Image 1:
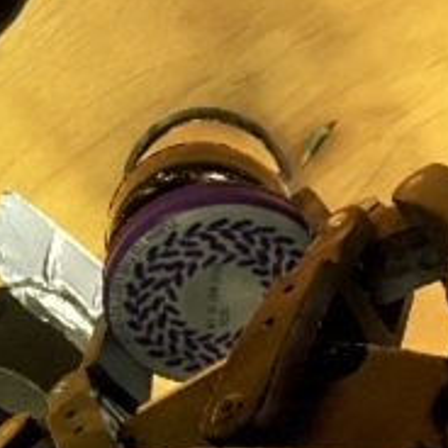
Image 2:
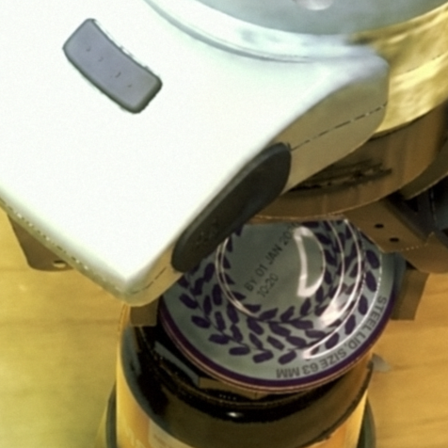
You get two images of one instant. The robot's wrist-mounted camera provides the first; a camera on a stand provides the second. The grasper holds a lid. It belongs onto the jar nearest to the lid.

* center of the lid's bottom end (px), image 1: [216, 284]
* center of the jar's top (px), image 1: [199, 272]
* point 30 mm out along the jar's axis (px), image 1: [194, 311]
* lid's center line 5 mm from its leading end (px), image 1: [219, 294]
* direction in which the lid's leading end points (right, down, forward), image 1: [-0.15, -0.52, 0.84]
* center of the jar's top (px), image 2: [250, 287]
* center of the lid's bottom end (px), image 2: [274, 268]
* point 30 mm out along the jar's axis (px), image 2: [255, 236]
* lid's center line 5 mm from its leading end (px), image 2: [275, 265]
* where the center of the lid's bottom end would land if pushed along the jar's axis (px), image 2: [271, 293]
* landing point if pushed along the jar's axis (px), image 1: [217, 267]
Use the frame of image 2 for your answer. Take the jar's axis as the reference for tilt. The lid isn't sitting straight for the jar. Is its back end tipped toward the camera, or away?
Toward
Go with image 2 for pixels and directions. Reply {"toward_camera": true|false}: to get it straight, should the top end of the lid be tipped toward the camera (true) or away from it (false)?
{"toward_camera": false}
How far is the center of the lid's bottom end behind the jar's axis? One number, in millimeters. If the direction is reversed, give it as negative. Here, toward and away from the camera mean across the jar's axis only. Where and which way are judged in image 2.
-1
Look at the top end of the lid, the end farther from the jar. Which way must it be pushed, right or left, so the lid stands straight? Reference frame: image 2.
Left
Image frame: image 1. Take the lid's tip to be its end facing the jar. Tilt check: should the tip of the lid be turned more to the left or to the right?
right
